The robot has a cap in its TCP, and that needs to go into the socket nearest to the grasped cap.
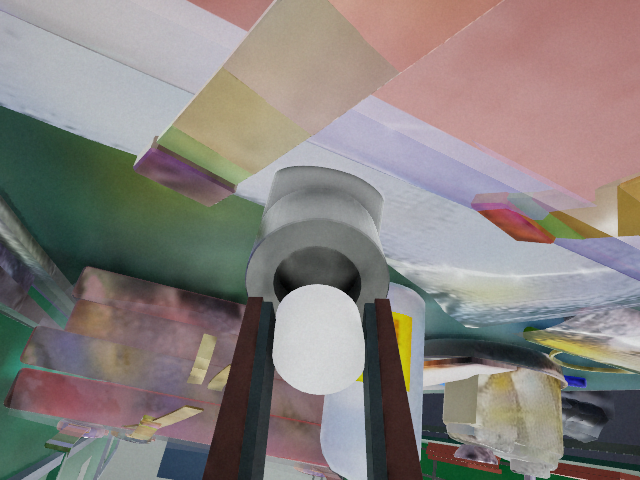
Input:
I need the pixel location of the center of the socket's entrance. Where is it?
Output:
[317, 285]
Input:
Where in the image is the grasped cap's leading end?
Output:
[317, 321]
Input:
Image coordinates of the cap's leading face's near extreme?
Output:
[318, 284]
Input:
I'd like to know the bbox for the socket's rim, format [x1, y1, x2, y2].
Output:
[273, 246, 361, 321]
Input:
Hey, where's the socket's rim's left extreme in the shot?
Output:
[272, 285]
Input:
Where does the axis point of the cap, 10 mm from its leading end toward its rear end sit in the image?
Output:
[317, 340]
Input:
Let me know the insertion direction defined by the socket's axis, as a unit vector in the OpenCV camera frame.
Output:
[0.00, -0.43, 0.90]
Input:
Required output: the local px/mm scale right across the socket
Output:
2.9
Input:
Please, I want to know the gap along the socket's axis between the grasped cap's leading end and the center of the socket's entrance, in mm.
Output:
11.2
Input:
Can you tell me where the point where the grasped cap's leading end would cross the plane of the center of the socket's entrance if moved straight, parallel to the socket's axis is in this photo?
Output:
[317, 301]
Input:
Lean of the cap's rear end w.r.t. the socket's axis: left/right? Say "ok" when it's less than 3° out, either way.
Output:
ok
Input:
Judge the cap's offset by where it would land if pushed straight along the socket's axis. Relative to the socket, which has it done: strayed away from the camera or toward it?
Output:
away
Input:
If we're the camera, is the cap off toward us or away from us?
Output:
away from us
